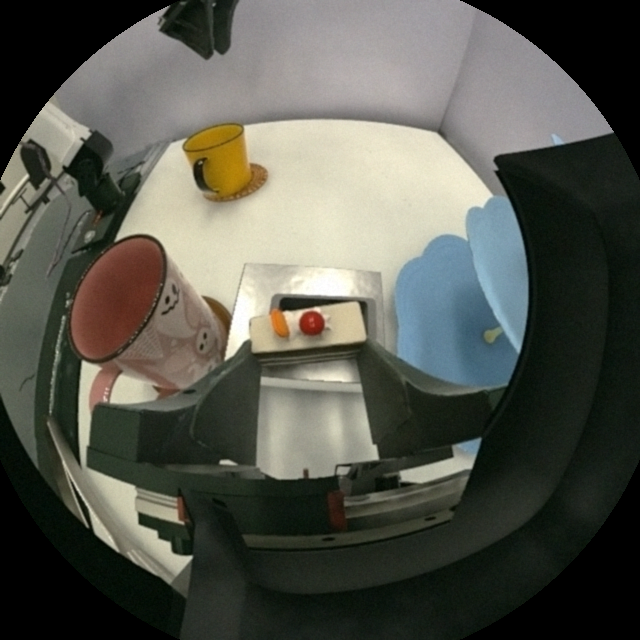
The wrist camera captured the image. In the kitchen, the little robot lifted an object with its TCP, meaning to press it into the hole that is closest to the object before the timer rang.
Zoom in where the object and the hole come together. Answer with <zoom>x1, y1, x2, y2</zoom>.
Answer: <zoom>180, 240, 440, 500</zoom>
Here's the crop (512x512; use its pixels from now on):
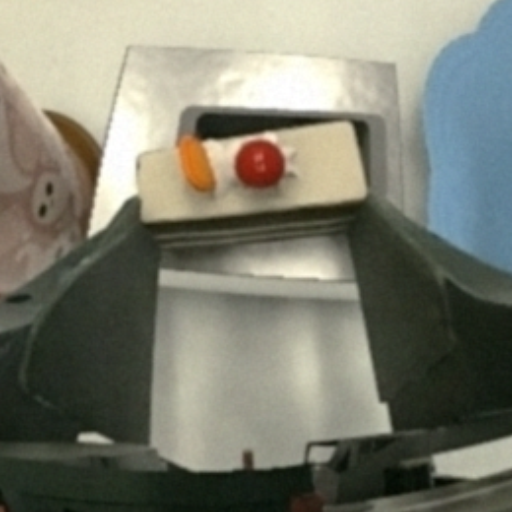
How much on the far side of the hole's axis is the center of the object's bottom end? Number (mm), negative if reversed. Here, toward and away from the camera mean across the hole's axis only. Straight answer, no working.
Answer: -26.3
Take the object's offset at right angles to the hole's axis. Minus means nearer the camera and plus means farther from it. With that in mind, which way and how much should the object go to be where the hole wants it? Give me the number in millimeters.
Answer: +26.3 mm
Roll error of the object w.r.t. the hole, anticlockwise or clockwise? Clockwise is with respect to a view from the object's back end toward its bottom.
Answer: anticlockwise
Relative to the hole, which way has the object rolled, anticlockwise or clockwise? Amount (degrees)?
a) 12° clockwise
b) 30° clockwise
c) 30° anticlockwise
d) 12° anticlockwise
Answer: d
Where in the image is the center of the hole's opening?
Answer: (282, 149)
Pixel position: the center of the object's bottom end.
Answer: (249, 210)
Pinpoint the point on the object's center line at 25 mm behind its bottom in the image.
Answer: (249, 184)
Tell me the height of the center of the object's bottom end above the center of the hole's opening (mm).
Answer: 6.1 mm
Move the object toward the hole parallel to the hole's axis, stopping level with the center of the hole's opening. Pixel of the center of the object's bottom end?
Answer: (249, 215)
